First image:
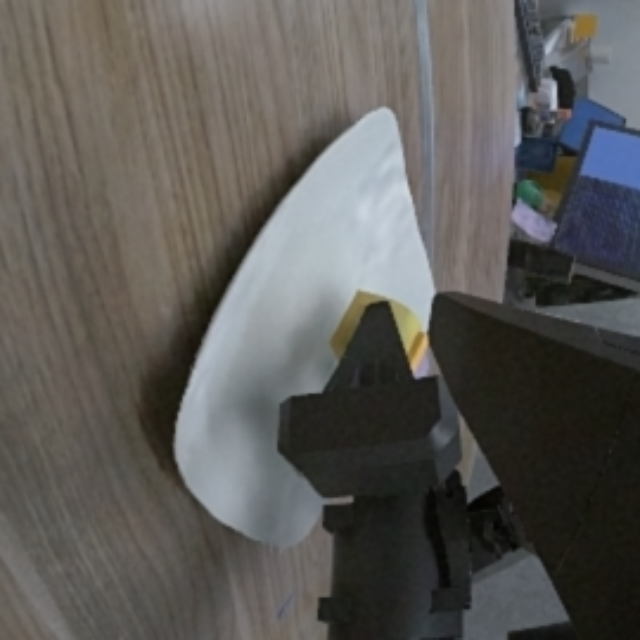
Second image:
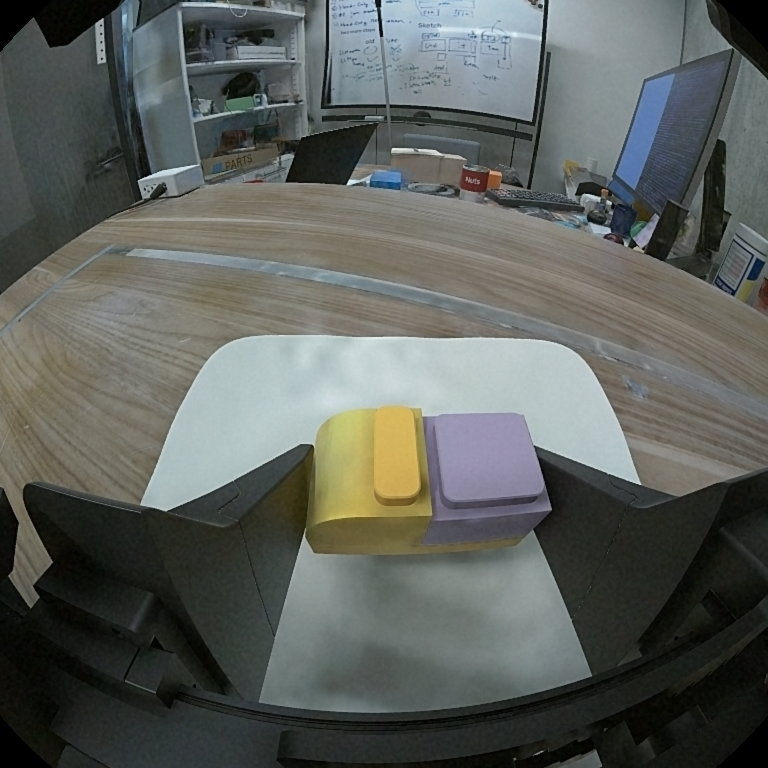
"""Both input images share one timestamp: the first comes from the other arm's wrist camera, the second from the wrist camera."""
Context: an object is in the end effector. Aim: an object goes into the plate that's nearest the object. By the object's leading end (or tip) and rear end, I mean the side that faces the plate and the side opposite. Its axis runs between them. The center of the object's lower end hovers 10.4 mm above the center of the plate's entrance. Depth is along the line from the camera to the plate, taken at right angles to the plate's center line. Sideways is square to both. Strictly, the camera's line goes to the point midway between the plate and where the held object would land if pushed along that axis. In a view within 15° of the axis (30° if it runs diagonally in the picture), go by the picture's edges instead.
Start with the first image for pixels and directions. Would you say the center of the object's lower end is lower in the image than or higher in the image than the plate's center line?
Higher

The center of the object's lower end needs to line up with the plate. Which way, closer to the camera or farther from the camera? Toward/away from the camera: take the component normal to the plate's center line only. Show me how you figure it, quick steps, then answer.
The first image: leading end at (356, 346), plate at (331, 348)
The second image: leading end at (415, 508), plate at (403, 539)
Let g be the gap along the axis, d the offset away from the first image's camera, and s the offset downward in the first image
s ≈ -5.7 mm
In the first image it looks 12.1 mm out along the axis: 0.91 g + 0.42 d = 12.1
In the second image it looks 1.9 mm across the axis (right is positive): 0.83 d + 0.56 s = 1.9
Solving: g = 10.5 mm, d = 6.1 mm
=> Closer

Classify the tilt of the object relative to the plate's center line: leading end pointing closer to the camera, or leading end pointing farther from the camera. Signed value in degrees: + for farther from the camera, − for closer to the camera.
-1

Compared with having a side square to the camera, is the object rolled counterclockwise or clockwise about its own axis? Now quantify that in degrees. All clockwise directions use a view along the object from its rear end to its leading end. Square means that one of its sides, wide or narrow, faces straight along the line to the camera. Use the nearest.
Clockwise, 22 degrees
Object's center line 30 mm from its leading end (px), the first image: (407, 362)
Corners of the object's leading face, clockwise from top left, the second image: (321, 466), (498, 463), (515, 545), (314, 553)
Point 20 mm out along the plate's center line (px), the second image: (407, 519)
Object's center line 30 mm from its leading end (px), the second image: (426, 461)
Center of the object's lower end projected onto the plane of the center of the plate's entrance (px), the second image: (412, 519)
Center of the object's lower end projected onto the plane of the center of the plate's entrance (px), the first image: (339, 340)
